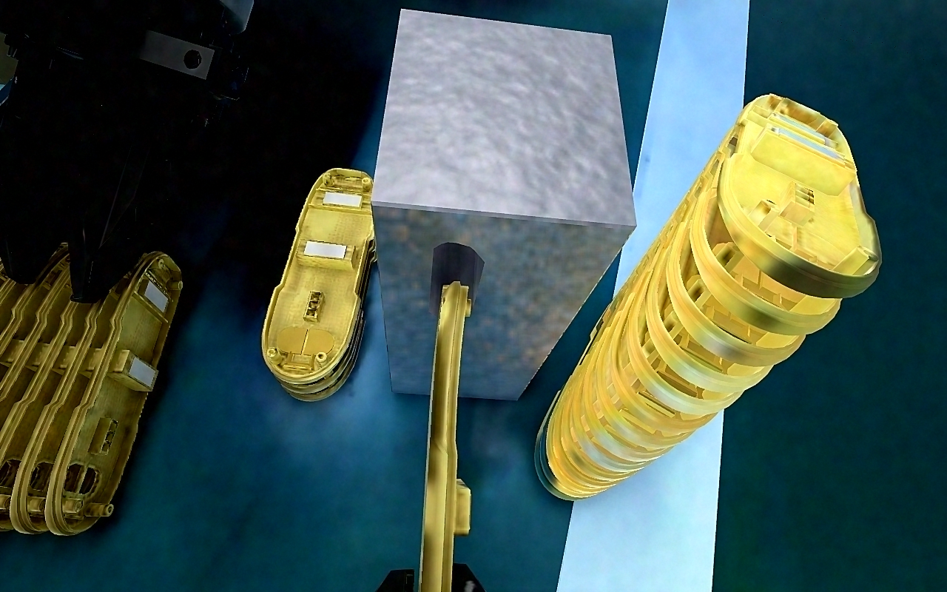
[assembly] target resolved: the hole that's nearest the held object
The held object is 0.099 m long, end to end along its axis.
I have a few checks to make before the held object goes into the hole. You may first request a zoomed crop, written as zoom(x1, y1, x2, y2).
zoom(190, 12, 770, 592)
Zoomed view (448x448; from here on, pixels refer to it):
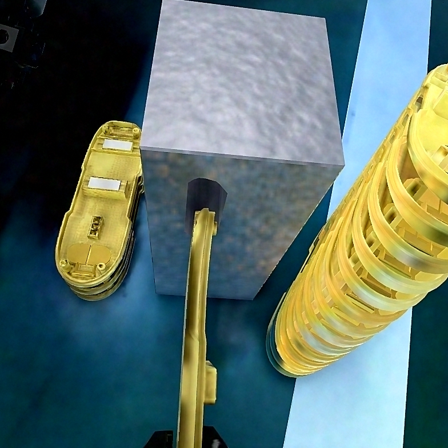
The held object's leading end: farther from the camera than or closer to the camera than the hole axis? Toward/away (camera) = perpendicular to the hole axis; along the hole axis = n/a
closer
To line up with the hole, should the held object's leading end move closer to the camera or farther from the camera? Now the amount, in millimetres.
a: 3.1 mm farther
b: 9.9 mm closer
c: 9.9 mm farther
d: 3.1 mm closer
a
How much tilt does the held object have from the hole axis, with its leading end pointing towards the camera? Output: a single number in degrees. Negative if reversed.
12
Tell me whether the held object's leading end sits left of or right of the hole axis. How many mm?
0.0 mm
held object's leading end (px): [204, 212]
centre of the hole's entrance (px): [204, 211]
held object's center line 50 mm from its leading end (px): [194, 394]
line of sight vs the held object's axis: 74°
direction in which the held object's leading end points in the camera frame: [0.04, -0.96, 0.26]
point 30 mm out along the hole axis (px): [198, 308]
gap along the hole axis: 2.0 mm
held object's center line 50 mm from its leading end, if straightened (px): [193, 397]
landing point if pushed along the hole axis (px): [204, 206]
